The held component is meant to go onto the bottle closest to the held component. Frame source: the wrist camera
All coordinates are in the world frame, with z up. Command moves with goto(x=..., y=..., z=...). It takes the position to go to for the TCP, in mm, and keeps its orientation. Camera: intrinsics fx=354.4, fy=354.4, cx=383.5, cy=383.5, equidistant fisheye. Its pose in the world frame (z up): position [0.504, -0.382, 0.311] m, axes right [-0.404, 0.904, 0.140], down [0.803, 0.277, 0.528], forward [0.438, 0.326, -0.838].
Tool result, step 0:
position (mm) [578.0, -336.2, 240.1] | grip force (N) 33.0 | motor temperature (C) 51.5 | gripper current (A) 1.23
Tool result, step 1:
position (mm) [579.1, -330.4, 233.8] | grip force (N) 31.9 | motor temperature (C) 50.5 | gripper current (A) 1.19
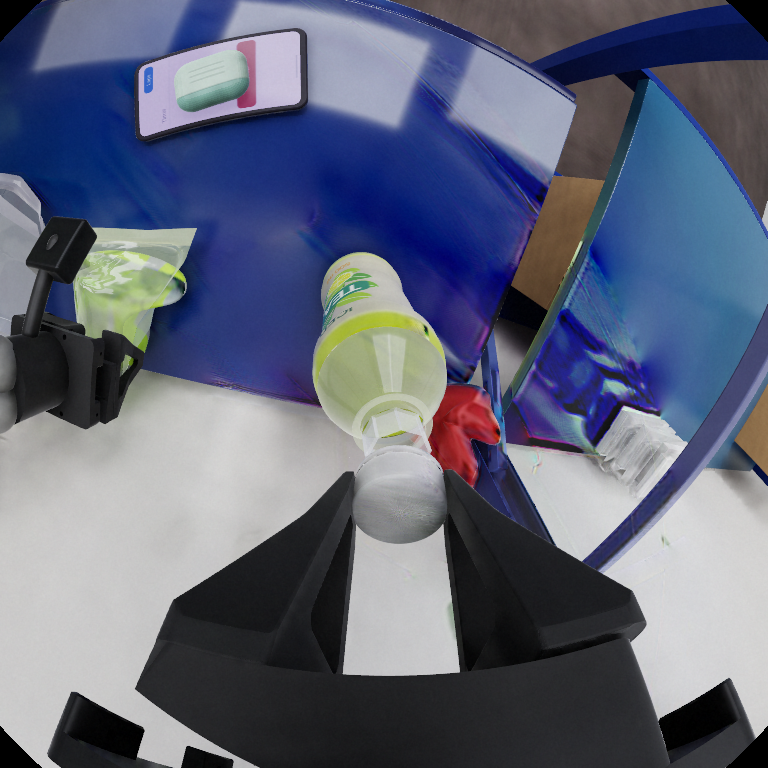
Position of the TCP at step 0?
[578.0, -336.2, 240.1]
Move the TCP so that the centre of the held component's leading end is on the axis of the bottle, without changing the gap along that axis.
goto(x=575.3, y=-330.2, z=233.8)
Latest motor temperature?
50.5 C
